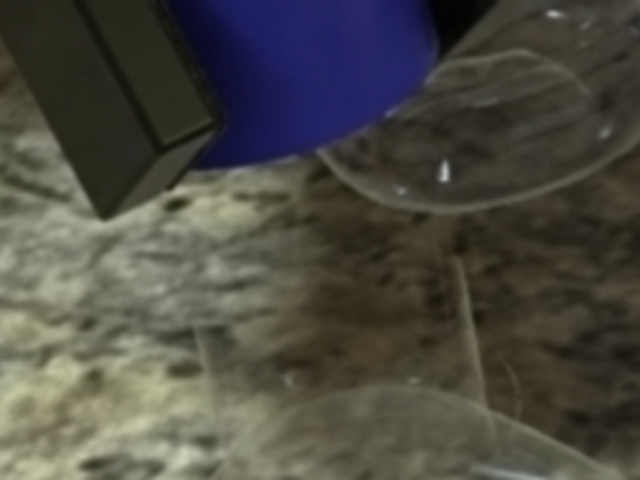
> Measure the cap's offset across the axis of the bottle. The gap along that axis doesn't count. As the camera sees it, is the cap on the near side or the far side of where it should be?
the far side
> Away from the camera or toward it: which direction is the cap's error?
Away from the camera.
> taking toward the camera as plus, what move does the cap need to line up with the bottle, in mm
+3.8 mm
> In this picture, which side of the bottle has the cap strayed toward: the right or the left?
It has strayed toward the left.
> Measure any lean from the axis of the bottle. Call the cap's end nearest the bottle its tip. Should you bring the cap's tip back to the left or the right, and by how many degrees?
The left, 3°
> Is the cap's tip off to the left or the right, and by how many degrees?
The right, 3°
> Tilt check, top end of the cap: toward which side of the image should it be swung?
Right
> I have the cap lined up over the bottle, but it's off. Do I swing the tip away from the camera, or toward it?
Away from the camera.
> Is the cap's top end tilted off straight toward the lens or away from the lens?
Away from the lens, 7 degrees.
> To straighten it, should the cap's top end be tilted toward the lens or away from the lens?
Toward the lens, 7 degrees.
